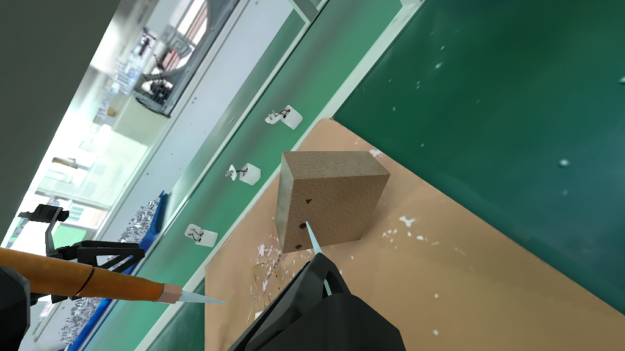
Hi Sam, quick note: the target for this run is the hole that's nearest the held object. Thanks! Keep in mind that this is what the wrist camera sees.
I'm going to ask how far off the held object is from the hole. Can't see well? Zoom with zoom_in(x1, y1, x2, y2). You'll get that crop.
zoom_in(260, 180, 360, 280)
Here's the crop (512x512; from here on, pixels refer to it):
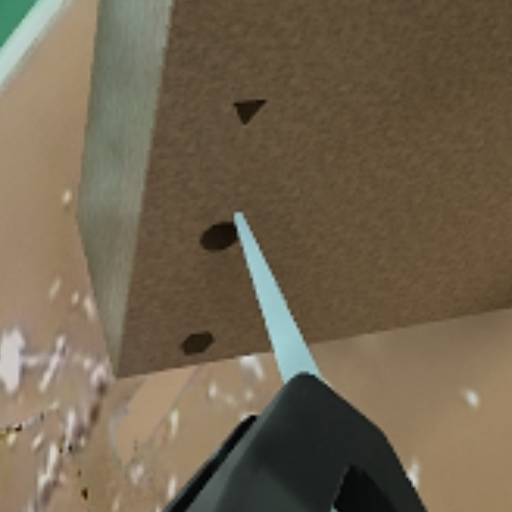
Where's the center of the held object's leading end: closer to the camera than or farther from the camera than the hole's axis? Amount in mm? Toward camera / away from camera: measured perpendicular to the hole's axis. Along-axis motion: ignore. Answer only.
7.1 mm closer
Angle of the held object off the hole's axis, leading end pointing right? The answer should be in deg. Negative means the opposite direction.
0
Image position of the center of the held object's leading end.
[238, 215]
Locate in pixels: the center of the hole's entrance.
[220, 236]
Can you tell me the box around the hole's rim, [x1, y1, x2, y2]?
[199, 222, 240, 251]
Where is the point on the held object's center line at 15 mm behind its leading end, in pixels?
[269, 295]
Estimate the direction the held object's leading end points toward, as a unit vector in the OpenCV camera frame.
[-0.31, -0.58, 0.75]
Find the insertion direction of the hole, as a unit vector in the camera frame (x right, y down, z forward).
[-0.31, -0.58, 0.75]
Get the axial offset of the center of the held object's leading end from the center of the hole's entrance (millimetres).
3.0
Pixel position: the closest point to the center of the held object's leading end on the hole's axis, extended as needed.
[225, 251]
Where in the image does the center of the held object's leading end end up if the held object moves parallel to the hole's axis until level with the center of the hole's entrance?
[232, 200]
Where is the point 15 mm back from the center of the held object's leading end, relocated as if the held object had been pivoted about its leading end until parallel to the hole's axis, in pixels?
[269, 295]
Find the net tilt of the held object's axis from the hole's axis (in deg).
0
